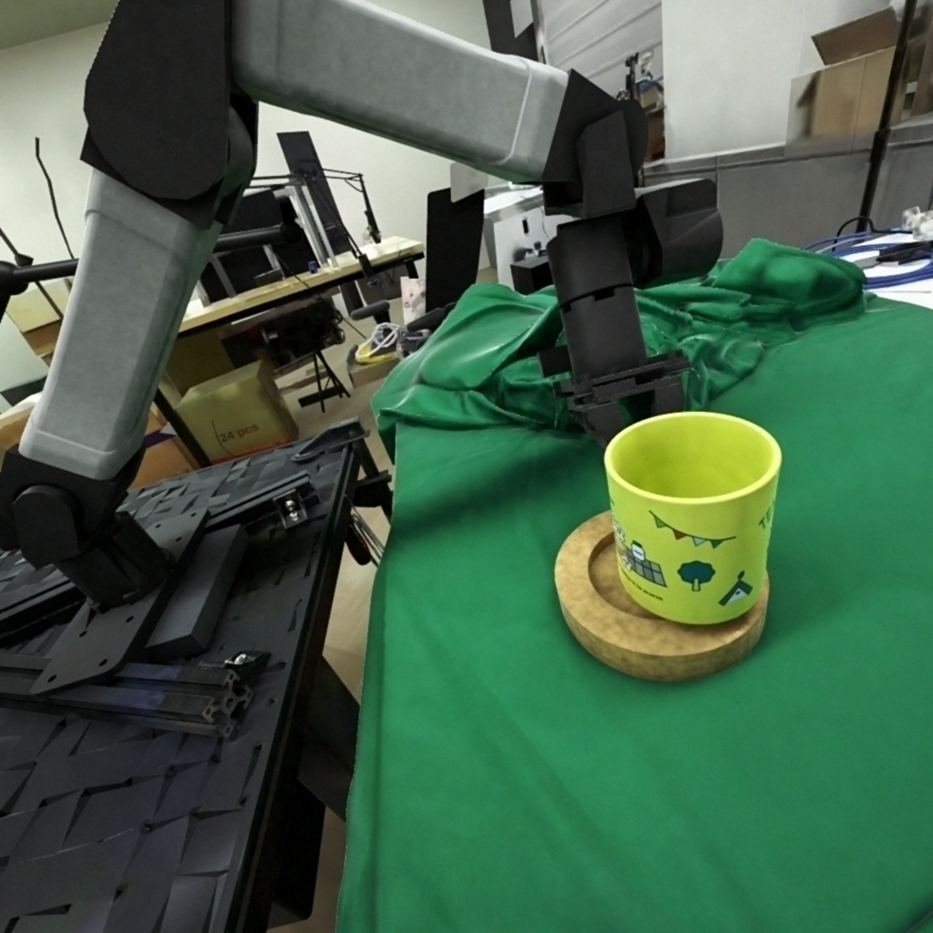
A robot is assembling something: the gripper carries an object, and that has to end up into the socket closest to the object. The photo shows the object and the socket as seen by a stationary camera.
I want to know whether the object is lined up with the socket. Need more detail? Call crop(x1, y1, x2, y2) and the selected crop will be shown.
crop(530, 460, 890, 820)
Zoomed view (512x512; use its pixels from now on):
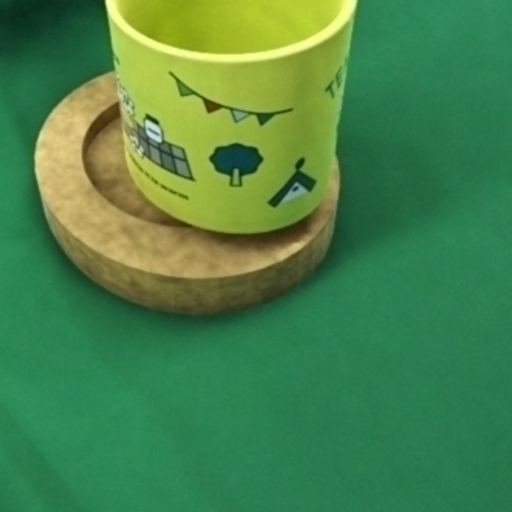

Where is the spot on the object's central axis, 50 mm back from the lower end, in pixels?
(221, 77)

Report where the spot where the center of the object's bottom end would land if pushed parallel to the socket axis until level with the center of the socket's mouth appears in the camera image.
(222, 176)

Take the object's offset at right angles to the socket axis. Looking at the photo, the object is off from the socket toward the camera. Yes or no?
Yes

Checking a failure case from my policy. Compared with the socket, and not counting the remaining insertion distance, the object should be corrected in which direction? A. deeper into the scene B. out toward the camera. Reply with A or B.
A

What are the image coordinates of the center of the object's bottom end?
(222, 159)

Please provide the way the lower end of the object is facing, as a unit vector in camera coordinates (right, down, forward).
[0.26, 0.81, 0.53]

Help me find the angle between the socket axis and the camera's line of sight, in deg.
42°

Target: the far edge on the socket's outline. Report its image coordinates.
(173, 89)

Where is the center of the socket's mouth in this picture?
(173, 151)

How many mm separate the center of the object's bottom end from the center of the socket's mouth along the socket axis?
12.1 mm

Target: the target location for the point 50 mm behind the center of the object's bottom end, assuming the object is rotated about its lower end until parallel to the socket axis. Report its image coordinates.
(221, 77)

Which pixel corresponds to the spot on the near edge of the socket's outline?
(174, 227)

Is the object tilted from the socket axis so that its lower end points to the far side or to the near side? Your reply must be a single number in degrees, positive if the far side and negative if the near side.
-1

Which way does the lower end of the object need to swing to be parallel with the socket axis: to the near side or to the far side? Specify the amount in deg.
far side, 1°
